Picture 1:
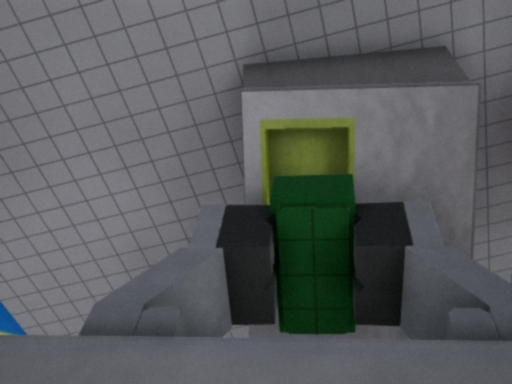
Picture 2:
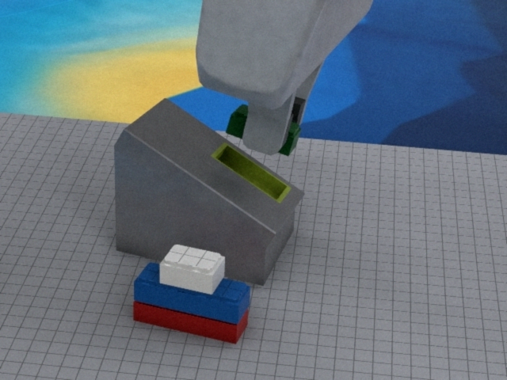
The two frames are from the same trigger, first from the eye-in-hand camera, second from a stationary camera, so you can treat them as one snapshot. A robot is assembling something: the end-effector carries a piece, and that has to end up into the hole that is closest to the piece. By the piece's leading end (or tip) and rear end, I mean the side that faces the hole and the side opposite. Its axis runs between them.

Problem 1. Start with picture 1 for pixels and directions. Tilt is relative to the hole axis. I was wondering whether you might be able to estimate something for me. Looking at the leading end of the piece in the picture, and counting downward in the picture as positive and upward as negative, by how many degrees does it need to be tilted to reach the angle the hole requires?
+15°

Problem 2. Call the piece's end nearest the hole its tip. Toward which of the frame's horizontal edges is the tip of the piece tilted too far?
Toward the top edge

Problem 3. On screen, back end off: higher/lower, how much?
Lower, 15°

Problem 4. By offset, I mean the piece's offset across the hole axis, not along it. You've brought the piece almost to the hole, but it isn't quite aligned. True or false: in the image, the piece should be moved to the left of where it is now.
True

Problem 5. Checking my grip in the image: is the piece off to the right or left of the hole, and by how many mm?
Right, 1.8 mm

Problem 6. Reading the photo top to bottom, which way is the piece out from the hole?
Toward the bottom
